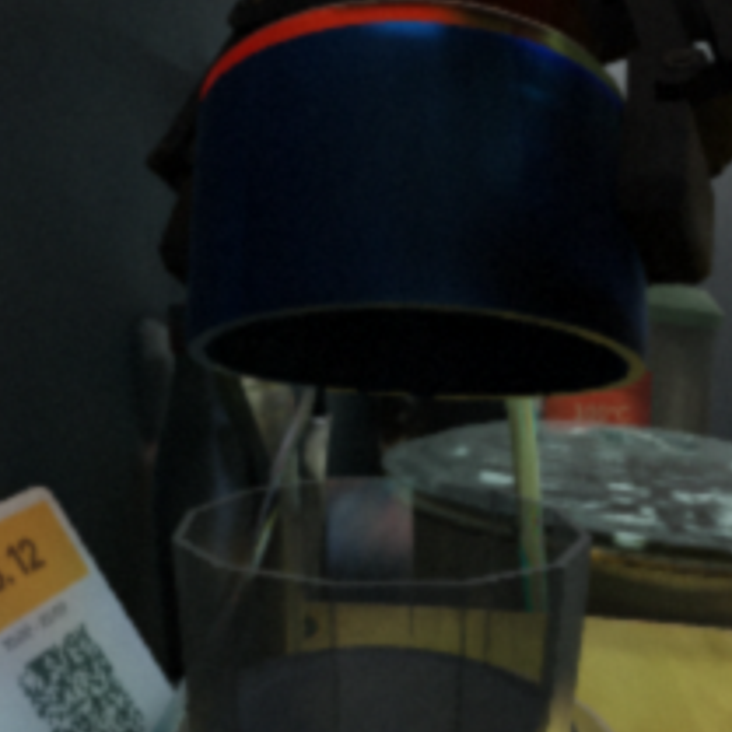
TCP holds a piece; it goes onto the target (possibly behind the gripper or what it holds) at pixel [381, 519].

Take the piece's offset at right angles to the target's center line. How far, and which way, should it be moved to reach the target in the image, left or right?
5.0 mm left

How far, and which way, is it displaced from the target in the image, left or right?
5.0 mm right

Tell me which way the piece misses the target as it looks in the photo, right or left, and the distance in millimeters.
Right, 5.0 millimeters

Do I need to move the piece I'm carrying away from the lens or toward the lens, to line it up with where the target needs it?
I need to move it toward the lens.

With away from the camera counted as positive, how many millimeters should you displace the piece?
-7.7 mm

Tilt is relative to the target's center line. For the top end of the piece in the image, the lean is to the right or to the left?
right

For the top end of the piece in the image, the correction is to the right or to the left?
left

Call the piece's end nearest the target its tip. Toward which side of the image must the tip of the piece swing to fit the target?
Right

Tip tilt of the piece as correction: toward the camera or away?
As correction, the tip should be tilted 16° away from the camera.

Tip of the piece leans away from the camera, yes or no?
No

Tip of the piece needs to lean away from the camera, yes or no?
Yes
